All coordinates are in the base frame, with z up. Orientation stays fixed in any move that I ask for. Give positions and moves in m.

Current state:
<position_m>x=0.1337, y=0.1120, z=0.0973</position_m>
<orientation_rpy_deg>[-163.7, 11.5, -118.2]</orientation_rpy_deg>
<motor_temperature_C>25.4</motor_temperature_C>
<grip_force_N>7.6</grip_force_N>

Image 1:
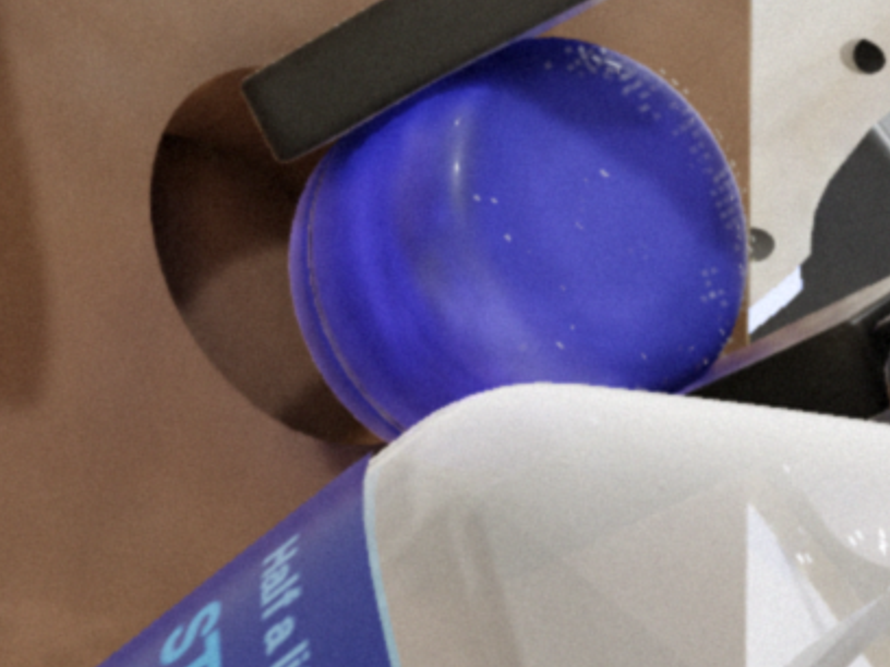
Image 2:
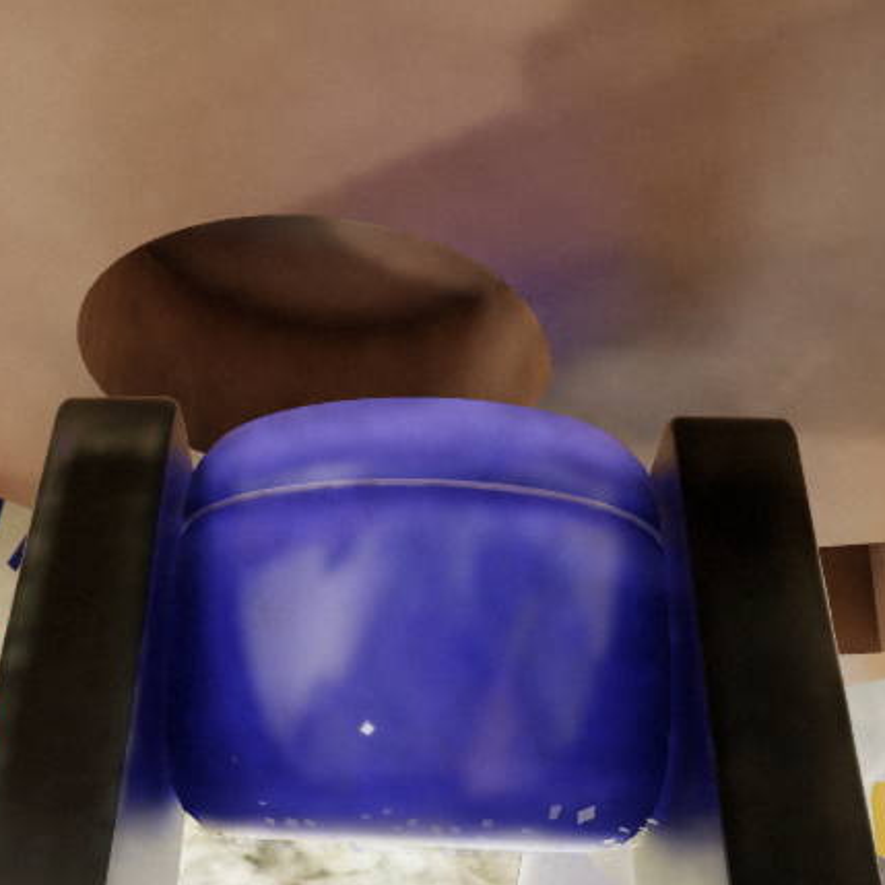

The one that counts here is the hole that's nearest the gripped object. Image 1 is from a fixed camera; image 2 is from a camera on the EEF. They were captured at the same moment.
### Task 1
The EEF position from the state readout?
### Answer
x=0.1337, y=0.1120, z=0.0973
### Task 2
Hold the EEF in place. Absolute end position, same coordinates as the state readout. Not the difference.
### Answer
x=0.1337, y=0.1120, z=0.0973
